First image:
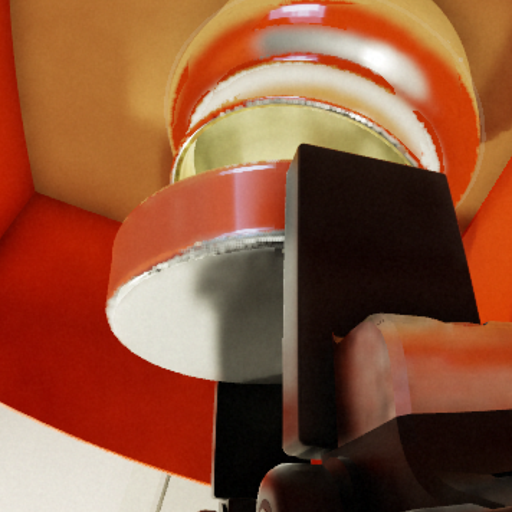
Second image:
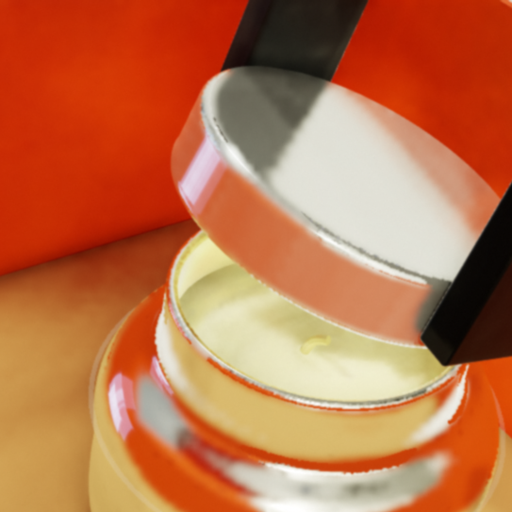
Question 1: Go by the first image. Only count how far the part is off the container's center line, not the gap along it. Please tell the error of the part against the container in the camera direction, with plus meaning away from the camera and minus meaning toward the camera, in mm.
-0.7 mm
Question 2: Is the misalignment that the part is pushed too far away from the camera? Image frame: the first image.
No
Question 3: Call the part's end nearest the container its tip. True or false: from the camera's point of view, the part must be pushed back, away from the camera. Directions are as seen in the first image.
True
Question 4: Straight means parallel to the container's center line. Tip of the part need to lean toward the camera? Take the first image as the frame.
No
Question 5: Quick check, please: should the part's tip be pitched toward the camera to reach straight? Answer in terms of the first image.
No
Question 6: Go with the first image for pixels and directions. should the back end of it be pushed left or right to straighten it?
left
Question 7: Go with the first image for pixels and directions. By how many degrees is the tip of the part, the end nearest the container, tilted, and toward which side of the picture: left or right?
16.6° to the left
